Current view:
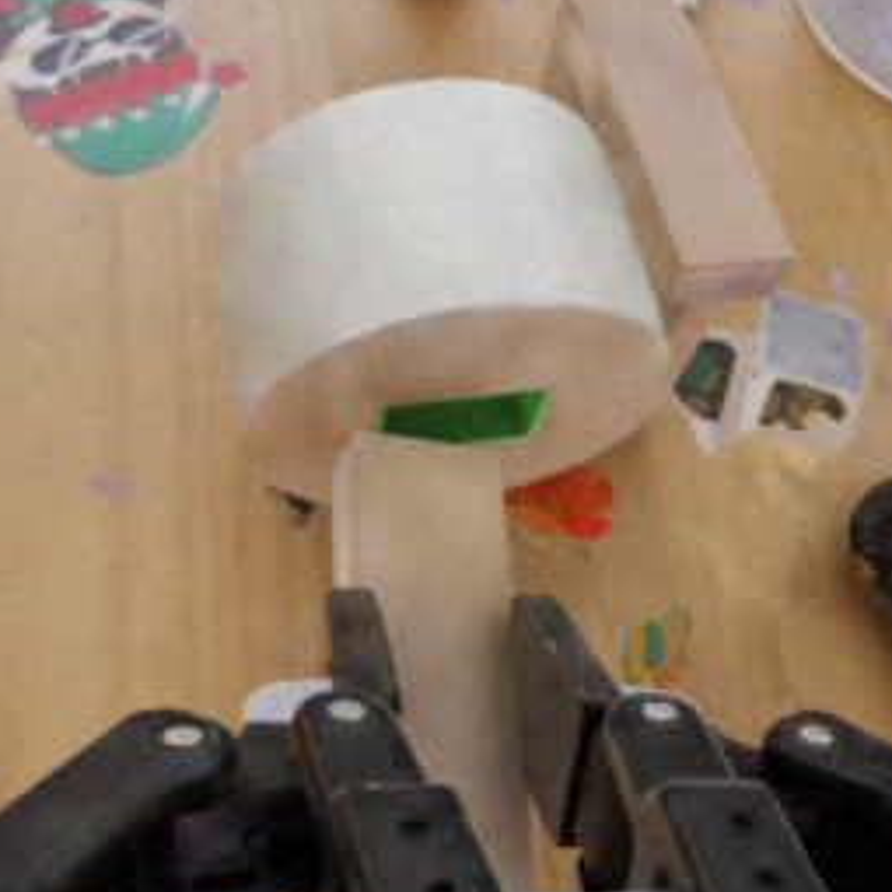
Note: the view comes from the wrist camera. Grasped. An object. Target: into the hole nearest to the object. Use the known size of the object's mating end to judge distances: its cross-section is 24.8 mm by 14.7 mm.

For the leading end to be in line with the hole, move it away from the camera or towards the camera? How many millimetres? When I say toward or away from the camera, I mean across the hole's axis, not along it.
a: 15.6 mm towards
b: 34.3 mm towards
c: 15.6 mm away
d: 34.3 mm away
c
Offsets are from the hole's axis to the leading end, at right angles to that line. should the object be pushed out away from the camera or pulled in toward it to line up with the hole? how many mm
pushed out away from the camera, 15.6 mm
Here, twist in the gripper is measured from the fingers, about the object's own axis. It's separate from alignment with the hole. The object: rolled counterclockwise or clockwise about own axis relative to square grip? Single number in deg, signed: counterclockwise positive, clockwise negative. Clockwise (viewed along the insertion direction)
-10
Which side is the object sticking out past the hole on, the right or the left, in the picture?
left
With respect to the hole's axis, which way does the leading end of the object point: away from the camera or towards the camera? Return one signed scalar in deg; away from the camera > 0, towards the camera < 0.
10
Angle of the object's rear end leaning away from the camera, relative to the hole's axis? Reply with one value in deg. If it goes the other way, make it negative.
-10
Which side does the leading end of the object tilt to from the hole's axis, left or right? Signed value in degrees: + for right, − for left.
6
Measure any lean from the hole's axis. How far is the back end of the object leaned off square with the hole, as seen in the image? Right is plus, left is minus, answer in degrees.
-6°
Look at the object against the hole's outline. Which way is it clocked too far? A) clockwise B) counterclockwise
A
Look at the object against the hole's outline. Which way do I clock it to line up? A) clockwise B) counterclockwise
B
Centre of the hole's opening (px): [460, 422]
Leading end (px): [413, 462]
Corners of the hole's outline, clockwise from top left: [385, 408], [547, 389], [528, 435], [378, 453]
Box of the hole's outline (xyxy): [378, 389, 547, 453]
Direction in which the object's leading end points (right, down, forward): [0.02, -0.90, 0.43]
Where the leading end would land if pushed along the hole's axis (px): [400, 396]
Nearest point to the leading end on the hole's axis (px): [474, 484]
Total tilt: 12 degrees
